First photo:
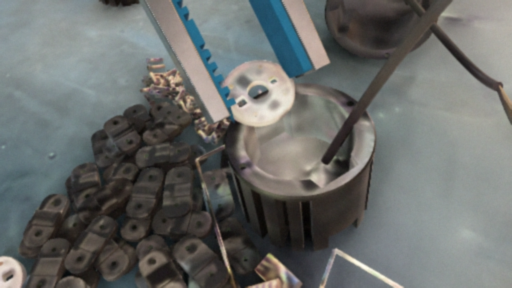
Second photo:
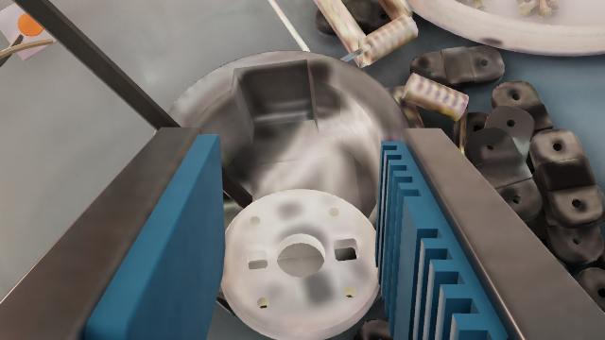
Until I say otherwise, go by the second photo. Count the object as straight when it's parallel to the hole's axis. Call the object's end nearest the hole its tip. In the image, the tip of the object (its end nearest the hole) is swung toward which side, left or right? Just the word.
left
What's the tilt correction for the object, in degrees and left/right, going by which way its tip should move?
9° right
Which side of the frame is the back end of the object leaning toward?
Right
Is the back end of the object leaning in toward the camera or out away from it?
away
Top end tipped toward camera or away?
away
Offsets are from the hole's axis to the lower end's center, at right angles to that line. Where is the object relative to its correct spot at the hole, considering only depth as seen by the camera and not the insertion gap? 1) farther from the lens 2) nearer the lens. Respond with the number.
2
